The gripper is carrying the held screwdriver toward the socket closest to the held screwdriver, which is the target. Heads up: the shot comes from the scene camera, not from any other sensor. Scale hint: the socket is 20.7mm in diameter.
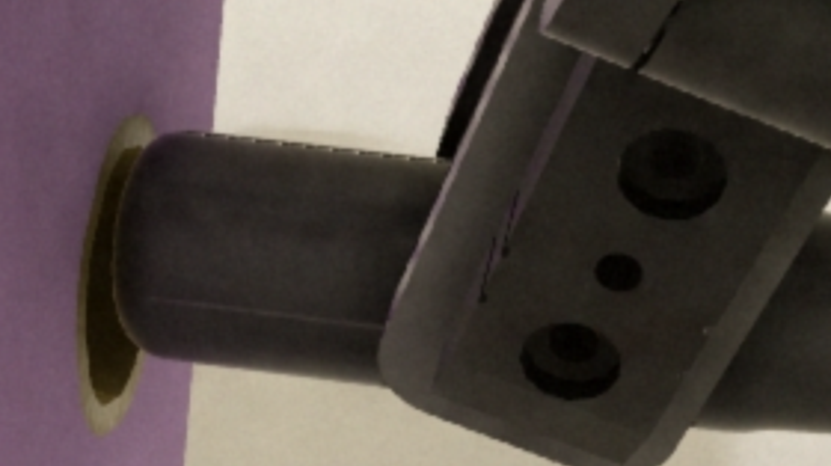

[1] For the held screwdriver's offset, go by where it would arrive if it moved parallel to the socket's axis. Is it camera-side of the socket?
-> Yes.
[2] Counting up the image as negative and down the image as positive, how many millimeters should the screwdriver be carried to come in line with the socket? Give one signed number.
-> +2.9 mm
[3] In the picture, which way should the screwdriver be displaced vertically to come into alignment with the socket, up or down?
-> Down
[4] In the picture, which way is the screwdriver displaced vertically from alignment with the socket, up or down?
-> Up
